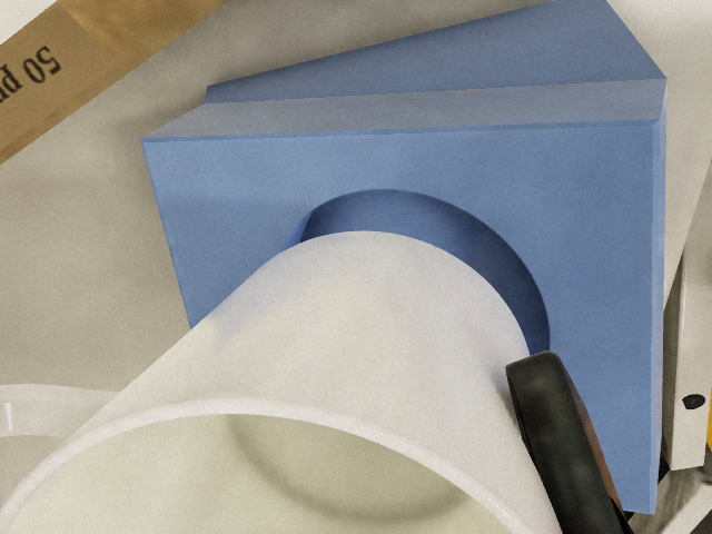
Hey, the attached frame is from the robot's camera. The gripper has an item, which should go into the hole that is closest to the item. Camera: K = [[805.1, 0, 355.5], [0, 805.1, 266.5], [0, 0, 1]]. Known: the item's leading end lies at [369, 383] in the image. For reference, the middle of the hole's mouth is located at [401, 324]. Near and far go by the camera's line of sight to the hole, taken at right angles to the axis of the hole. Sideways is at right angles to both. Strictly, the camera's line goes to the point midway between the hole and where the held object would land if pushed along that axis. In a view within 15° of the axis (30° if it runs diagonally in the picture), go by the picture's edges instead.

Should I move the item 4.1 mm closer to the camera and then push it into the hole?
No. That move goes the wrong way. Tilt the item's back end 6° left and 15° farther from the camera, pivoting on its leading end. Move the item 4.1 mm farther from the camera. Then slide it straight in.
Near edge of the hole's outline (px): [471, 213]
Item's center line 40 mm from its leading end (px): [334, 493]
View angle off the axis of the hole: 36°
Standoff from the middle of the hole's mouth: 28.7 mm
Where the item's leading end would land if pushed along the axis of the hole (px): [412, 314]
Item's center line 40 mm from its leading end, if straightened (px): [285, 519]
